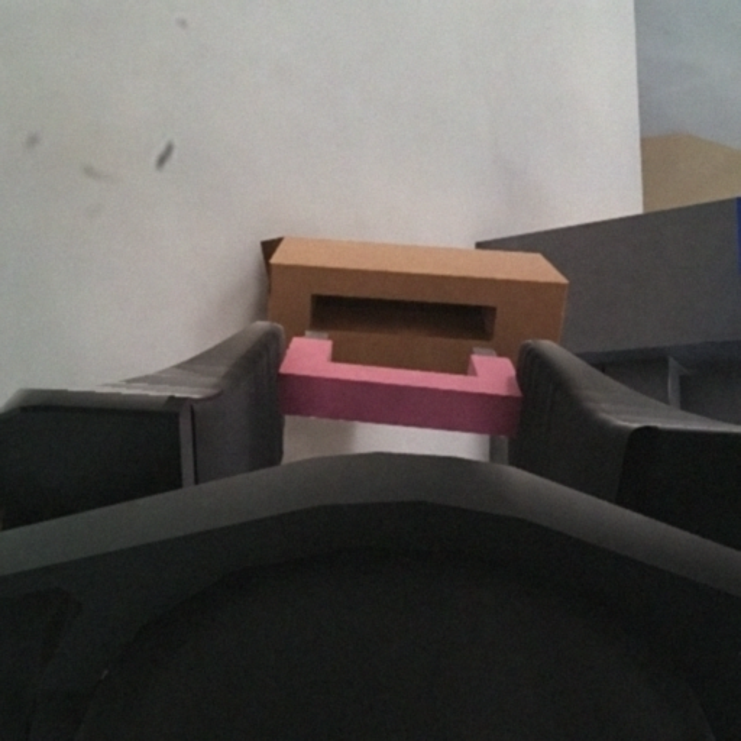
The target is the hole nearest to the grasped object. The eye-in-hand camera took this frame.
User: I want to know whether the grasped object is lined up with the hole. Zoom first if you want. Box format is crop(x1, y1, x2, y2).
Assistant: crop(160, 200, 570, 610)
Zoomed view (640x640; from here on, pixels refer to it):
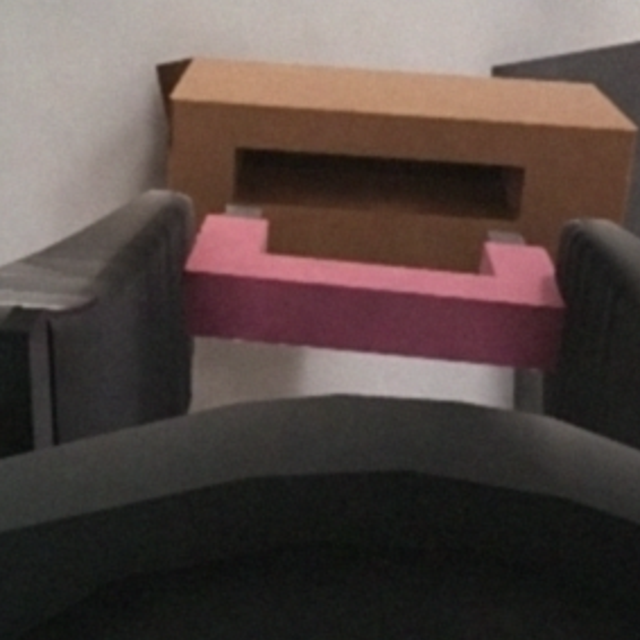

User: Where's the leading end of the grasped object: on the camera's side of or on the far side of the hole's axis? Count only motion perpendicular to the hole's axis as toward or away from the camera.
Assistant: Far side

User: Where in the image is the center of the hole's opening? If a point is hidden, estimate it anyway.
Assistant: (378, 184)

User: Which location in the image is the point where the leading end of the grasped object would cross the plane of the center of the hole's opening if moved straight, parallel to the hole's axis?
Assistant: (368, 195)

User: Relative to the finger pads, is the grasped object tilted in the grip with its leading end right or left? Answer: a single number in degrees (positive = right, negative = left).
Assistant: -0.5

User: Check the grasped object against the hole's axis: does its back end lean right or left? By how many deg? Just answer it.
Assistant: Left, 1.0 degrees

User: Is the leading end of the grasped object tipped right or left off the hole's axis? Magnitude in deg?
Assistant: Right, 1.0 degrees

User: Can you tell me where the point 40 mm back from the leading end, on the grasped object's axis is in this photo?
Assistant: (374, 321)

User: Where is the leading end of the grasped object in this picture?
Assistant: (371, 226)

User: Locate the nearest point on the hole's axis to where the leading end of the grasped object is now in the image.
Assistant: (382, 215)

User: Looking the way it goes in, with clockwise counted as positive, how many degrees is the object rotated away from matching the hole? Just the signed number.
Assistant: +1.6

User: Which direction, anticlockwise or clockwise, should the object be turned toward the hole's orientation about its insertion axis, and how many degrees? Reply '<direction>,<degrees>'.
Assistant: anticlockwise,1.6

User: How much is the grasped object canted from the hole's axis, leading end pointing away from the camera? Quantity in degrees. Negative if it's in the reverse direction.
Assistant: 1.6

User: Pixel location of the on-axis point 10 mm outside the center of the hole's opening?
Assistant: (380, 202)

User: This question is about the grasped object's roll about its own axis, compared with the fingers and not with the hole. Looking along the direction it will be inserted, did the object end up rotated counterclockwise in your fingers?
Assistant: No

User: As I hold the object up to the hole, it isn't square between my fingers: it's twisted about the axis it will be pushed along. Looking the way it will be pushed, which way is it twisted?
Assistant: Clockwise

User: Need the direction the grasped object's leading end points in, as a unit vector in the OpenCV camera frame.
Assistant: [0.02, -0.30, 0.95]
